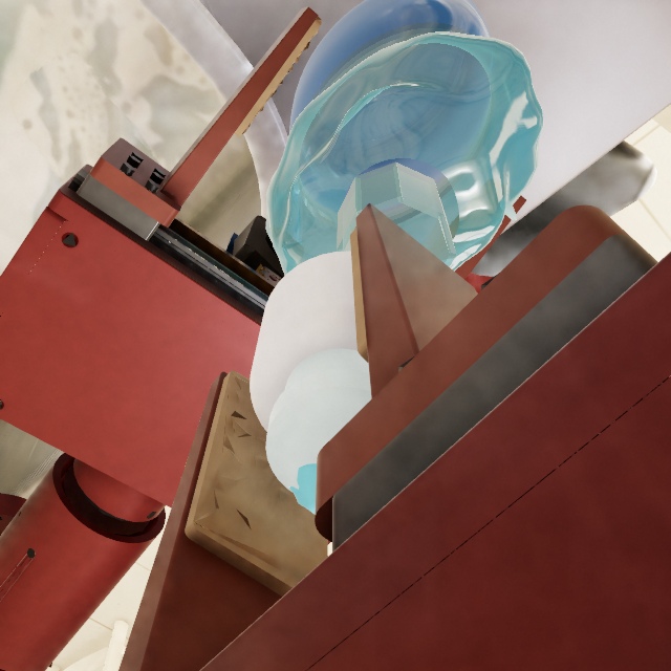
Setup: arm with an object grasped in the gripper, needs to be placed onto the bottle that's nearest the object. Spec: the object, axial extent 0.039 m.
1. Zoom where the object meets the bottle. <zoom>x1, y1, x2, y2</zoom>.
<zoom>210, 100, 610, 500</zoom>
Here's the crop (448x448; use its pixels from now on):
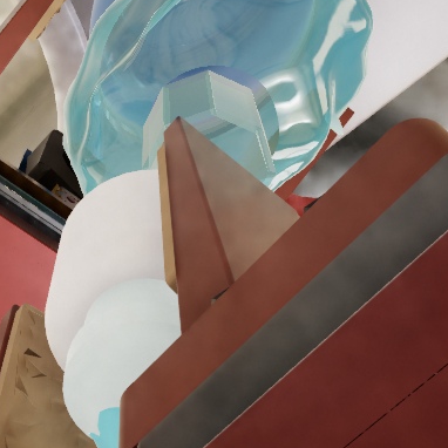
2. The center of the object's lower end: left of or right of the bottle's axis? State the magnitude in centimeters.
Left, 1.06 cm
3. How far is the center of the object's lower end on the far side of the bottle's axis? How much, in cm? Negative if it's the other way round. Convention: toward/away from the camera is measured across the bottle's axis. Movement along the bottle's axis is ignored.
0.10
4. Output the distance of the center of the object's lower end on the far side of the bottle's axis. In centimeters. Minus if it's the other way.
0.10
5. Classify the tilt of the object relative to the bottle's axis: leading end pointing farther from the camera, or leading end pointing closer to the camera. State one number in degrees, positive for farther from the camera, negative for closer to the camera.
6
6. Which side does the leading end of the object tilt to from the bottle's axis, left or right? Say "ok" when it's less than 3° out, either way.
ok
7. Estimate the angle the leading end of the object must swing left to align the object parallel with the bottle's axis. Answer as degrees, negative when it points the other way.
-1
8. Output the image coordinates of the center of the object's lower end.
(154, 259)
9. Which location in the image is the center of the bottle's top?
(209, 171)
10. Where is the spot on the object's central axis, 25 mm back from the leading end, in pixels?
(154, 345)
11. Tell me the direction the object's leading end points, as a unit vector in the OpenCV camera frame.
[0.01, -0.47, 0.88]
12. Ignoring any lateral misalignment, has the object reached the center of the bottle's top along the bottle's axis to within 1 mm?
No
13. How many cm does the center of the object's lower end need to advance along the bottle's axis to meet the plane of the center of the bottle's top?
2.82 cm
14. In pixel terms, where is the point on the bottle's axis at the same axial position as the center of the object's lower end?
(219, 250)
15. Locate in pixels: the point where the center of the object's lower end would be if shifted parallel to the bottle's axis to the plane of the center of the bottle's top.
(154, 179)
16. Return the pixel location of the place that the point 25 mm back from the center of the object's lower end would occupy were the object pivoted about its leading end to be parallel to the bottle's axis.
(153, 360)
